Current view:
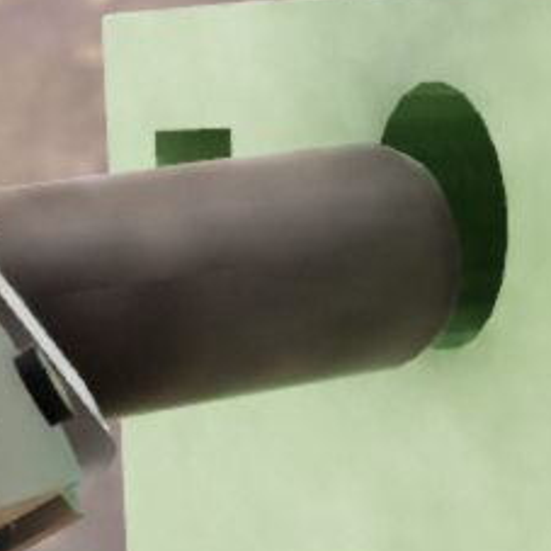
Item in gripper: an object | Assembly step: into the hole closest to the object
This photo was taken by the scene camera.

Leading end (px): [408, 249]
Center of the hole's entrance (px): [438, 216]
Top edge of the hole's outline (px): [429, 80]
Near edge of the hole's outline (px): [507, 211]
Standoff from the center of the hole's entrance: 1 mm
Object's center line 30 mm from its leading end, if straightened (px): [59, 272]
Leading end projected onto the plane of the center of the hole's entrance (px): [418, 248]
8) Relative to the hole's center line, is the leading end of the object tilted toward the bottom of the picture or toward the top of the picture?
Up
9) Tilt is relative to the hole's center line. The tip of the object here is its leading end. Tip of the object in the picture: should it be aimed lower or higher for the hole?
lower
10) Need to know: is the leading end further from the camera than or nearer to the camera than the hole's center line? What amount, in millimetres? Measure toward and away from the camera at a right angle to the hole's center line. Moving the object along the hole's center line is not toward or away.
Further, 3 mm
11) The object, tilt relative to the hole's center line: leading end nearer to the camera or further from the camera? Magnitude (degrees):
Further, 2°
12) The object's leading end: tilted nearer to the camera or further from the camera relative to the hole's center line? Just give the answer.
Further
